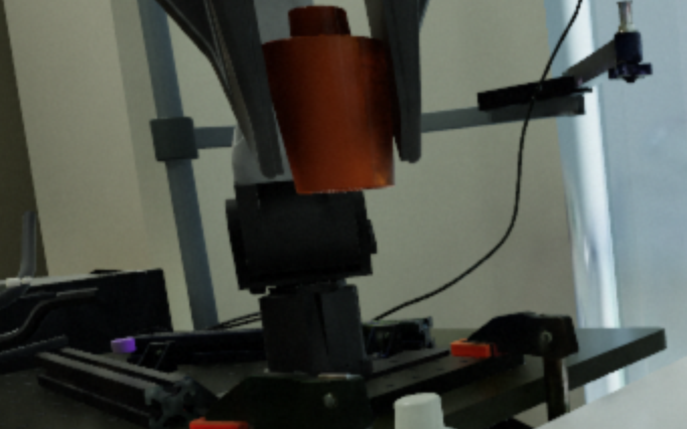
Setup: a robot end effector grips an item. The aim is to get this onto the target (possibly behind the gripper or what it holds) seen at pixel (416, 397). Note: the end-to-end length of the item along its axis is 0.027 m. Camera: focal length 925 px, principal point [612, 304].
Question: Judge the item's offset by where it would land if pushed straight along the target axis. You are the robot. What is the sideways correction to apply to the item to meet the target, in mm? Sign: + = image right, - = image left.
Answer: +6.5 mm

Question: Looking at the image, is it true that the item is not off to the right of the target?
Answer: Yes

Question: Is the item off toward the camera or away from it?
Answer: away

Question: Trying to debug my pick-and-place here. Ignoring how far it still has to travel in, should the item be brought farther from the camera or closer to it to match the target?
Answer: Closer
